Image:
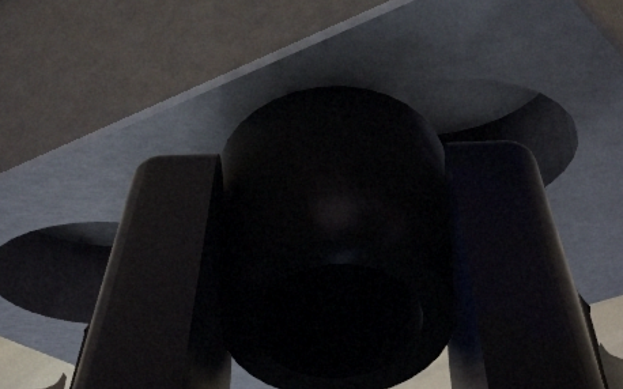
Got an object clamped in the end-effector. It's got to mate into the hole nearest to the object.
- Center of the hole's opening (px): (437, 156)
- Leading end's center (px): (332, 176)
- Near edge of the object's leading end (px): (321, 85)
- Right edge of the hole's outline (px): (578, 145)
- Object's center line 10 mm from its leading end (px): (335, 257)
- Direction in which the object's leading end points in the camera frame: [-0.02, -0.60, 0.80]
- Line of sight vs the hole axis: 59.9 degrees
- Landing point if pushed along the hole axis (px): (330, 141)

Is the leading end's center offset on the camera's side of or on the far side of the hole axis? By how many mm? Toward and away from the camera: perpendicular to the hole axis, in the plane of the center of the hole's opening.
4.2 mm to the camera's side

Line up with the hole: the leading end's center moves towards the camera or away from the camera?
Away

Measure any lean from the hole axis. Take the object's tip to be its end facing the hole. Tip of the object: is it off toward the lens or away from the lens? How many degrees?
Away from the lens, 18.6°

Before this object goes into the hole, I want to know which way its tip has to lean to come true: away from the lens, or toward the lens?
Toward the lens
